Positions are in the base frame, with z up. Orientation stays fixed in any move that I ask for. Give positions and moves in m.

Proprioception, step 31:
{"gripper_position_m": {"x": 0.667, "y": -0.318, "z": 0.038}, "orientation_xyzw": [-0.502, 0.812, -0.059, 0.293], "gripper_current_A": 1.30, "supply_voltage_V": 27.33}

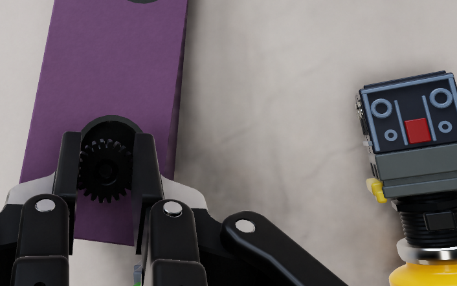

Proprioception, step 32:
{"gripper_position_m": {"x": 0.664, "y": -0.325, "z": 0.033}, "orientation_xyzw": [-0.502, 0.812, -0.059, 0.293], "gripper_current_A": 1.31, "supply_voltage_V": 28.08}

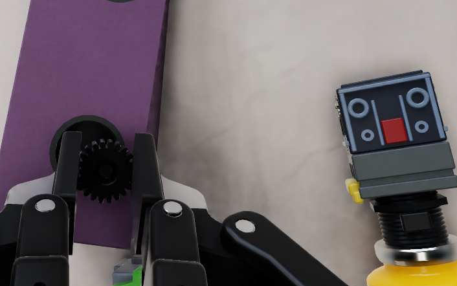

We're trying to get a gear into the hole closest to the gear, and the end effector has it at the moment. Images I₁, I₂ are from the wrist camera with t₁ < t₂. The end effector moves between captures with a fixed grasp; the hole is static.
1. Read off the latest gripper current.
1.31 A

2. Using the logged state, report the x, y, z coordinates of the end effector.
{"x": 0.664, "y": -0.325, "z": 0.033}

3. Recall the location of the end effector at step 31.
{"x": 0.667, "y": -0.318, "z": 0.038}
